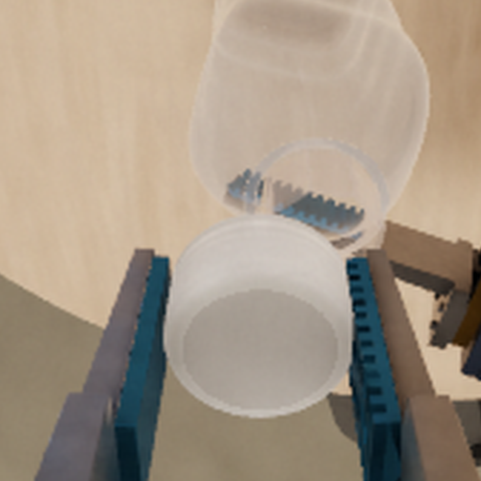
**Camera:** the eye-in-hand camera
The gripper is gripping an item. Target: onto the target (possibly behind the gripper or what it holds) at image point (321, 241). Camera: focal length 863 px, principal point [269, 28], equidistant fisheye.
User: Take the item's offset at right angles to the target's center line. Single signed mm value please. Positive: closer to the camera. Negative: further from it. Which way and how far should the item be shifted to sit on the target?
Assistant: -5

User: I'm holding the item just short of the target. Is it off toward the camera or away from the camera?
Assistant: It's off toward the camera.

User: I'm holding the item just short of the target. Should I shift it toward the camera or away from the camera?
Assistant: I should shift it away from the camera.

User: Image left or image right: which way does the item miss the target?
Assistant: Image left

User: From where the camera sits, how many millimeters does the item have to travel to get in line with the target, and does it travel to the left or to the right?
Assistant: 13 mm, to the right

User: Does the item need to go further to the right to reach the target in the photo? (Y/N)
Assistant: Y
